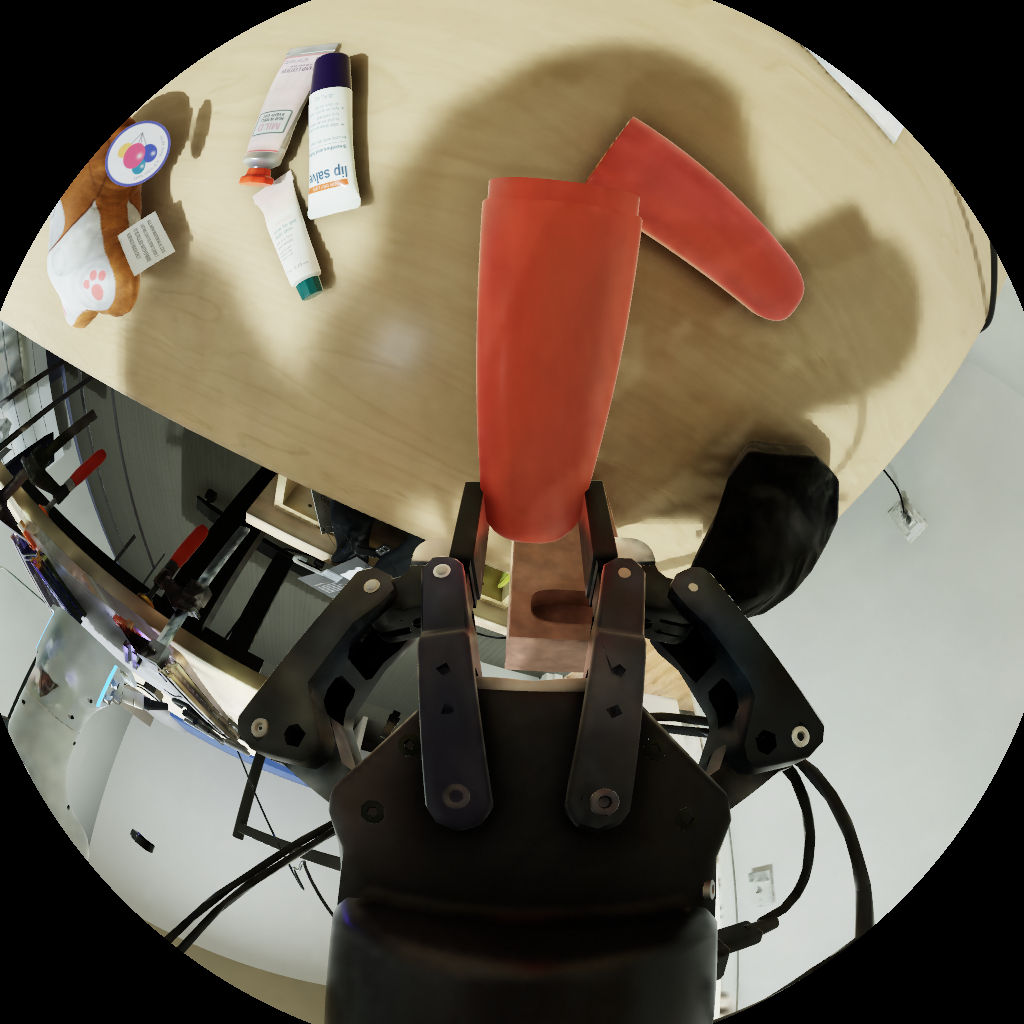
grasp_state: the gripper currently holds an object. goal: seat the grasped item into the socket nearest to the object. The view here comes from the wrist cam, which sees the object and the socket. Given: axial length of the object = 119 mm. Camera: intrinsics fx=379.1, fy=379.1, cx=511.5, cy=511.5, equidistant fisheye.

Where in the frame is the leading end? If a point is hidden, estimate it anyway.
(528, 536)
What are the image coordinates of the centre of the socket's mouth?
(572, 606)
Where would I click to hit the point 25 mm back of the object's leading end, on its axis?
(535, 481)
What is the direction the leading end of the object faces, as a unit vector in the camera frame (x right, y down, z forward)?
[-0.06, 0.80, 0.60]
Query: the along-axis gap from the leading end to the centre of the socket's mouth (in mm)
27.9
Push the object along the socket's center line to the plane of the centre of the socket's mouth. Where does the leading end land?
(522, 582)
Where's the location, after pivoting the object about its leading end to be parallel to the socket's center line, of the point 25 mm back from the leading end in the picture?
(536, 483)
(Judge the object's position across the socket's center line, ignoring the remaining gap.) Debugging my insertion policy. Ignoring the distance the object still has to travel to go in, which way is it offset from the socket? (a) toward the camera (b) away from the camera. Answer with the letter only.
b
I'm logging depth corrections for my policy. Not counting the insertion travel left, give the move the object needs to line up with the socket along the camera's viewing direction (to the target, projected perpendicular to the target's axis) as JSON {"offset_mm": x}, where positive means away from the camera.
{"offset_mm": -6.8}
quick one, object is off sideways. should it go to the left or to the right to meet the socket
to the right
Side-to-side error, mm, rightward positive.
-23.1 mm
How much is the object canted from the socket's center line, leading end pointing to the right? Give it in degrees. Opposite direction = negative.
1
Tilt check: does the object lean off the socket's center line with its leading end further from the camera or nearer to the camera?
Nearer
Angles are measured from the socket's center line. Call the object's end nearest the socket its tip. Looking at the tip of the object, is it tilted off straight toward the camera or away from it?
Toward
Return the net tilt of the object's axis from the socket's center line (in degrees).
3
